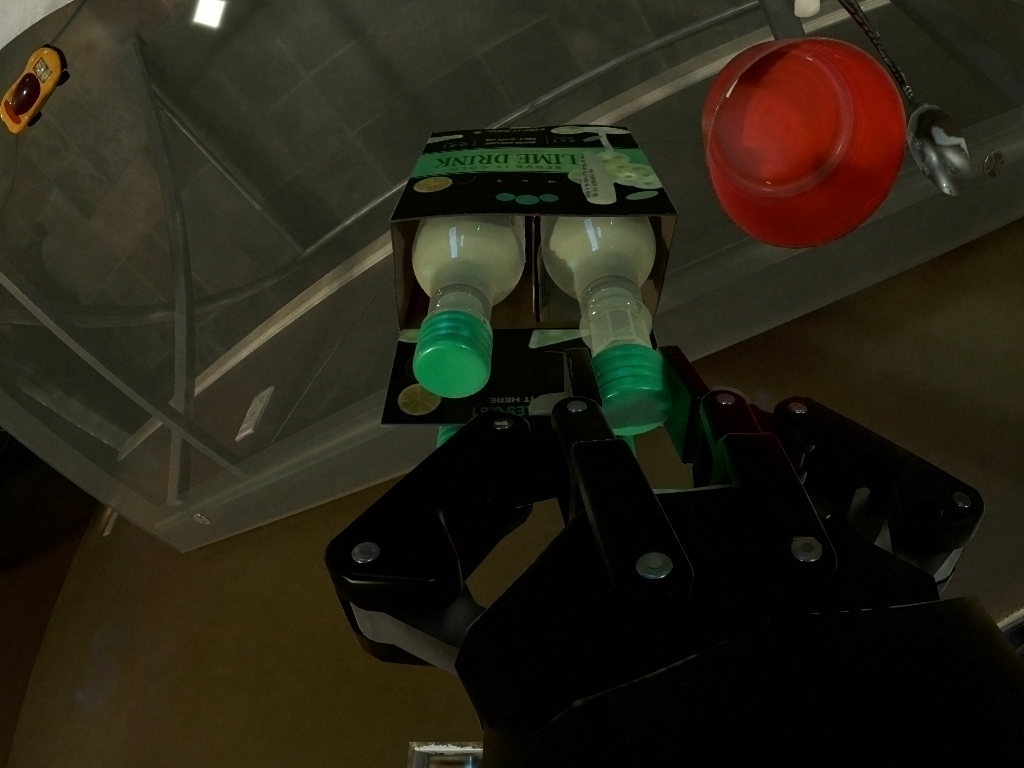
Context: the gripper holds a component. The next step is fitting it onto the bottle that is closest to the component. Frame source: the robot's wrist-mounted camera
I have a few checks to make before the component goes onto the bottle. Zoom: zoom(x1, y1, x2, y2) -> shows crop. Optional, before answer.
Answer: zoom(540, 300, 680, 440)
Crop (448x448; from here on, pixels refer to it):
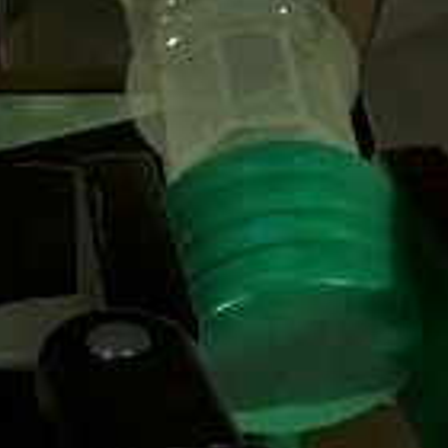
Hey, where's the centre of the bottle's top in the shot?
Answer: [264, 187]
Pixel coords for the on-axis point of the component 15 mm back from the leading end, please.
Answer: [290, 345]
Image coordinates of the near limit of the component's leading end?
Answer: [253, 137]
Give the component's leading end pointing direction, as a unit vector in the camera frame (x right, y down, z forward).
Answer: [0.00, -0.79, 0.61]
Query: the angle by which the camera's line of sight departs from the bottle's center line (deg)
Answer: 44 degrees
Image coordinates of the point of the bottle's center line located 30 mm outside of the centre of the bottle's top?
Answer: [308, 417]
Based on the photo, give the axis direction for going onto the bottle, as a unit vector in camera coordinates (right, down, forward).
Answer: [0.02, -0.71, 0.70]
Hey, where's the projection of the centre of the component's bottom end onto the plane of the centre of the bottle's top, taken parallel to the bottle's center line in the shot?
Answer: [263, 189]
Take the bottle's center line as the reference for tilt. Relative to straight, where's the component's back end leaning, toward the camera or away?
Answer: It's leaning away from the camera.
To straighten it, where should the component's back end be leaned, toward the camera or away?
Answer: It should be leaned toward the camera.
